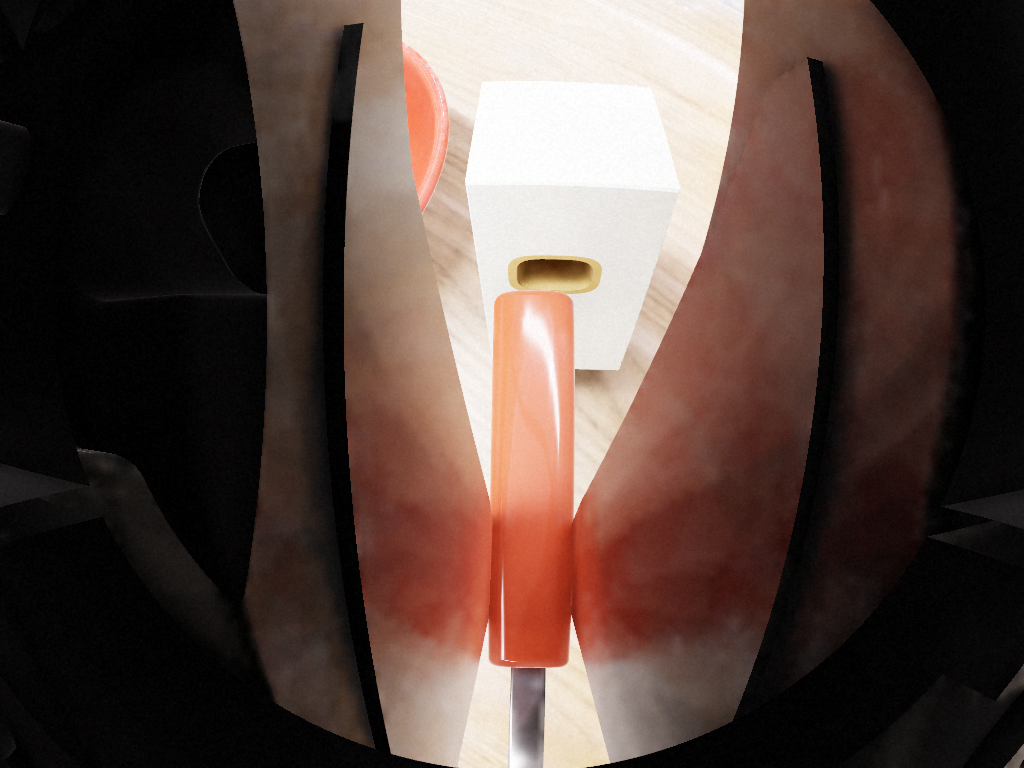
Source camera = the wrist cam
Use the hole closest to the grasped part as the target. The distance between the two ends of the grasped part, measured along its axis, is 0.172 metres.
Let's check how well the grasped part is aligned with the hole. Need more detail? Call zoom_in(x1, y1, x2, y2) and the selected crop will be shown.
zoom_in(290, 180, 710, 600)
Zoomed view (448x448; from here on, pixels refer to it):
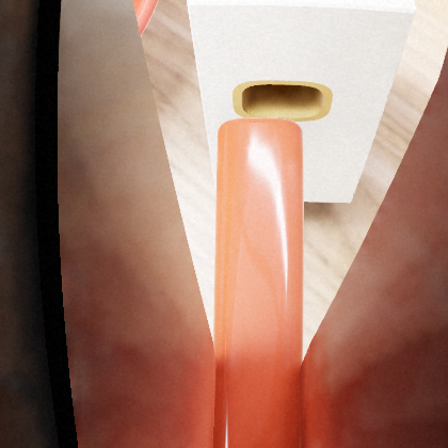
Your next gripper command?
Tilt the grasped part's tail end 5° away from the viewer, pivoting on its leading end. Move the grasped part 5 mm to the right and 4 mm away from the viewer. Then push it straight in.
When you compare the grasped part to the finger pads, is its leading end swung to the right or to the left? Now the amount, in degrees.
0°
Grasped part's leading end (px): (260, 127)
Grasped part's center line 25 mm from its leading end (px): (259, 218)
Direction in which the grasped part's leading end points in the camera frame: [0.03, -0.87, 0.49]
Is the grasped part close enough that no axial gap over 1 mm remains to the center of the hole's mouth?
No
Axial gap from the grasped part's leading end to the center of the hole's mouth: 11 mm
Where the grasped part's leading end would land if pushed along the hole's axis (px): (261, 92)
